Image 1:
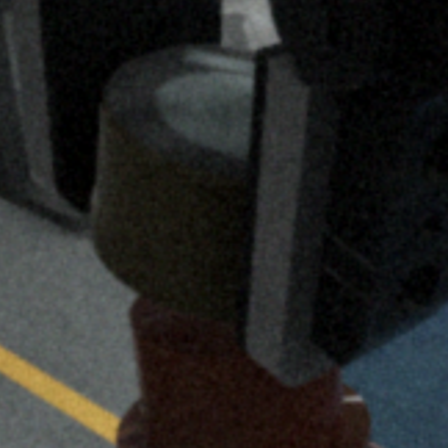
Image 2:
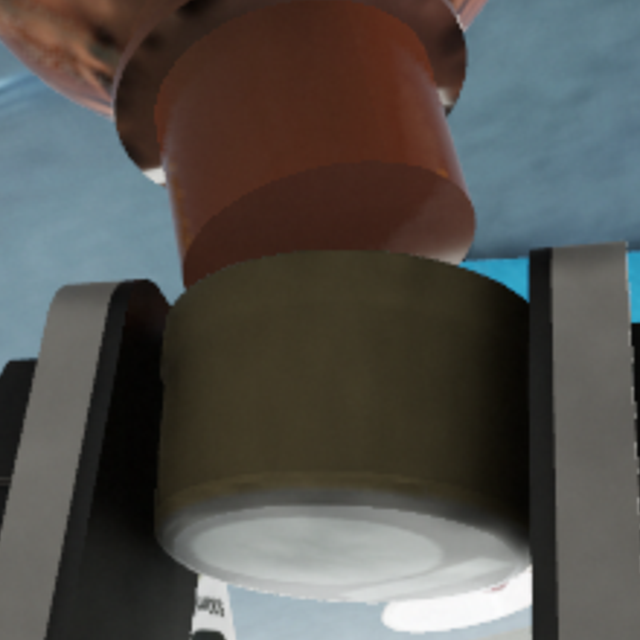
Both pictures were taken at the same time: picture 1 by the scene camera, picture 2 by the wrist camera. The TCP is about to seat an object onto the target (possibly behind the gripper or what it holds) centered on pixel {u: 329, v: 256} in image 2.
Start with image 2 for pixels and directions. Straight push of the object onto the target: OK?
Not yet. Swing the object's tail end 15 deg to the right, pivoting on its leading end. Then push it straight on.
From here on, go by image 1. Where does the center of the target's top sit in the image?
(237, 307)
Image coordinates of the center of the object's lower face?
(230, 241)
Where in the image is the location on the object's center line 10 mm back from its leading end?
(239, 168)
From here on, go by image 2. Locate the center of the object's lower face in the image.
(355, 343)
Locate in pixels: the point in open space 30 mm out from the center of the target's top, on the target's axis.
(411, 594)
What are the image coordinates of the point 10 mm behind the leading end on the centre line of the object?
(349, 458)
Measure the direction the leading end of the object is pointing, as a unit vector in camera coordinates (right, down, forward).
[0.06, -0.92, 0.39]
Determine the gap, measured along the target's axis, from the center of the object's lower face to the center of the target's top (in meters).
0.009 m
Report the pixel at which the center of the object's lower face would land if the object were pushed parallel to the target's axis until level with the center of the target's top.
(334, 256)
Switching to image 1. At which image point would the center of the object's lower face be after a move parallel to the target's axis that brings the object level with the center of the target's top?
(236, 306)
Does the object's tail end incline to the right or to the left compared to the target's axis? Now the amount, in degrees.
Right, 9 deg
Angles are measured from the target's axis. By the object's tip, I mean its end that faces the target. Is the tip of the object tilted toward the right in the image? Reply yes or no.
no
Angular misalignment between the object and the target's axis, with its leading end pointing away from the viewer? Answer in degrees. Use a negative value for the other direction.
12
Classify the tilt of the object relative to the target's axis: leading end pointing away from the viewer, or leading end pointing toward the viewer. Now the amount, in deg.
Away, 12 deg
